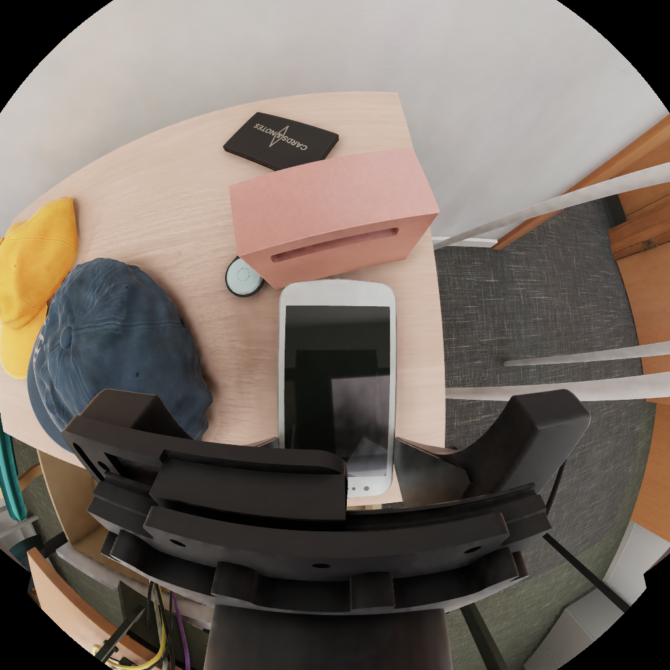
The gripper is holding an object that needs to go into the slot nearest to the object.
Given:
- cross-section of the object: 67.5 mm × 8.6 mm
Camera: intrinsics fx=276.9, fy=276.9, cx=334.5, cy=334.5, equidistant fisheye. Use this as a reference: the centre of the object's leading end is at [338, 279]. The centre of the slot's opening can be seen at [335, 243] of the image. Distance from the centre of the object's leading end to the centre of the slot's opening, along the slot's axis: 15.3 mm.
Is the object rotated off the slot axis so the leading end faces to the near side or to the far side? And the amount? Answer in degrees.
Far side, 3°

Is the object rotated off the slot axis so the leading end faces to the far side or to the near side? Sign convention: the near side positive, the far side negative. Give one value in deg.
-3

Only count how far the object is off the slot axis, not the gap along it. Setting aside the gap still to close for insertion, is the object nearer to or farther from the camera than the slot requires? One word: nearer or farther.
farther

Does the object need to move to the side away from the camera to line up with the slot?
No

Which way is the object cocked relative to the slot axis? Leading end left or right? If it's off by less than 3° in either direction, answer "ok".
Right

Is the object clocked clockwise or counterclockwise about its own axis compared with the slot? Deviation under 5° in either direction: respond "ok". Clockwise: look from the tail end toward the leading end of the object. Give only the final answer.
ok
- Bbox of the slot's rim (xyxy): [270, 228, 399, 261]
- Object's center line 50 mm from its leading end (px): [337, 365]
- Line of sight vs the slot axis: 69°
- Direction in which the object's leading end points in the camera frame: [0.01, -1.00, 0.09]
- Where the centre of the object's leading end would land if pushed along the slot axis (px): [332, 255]
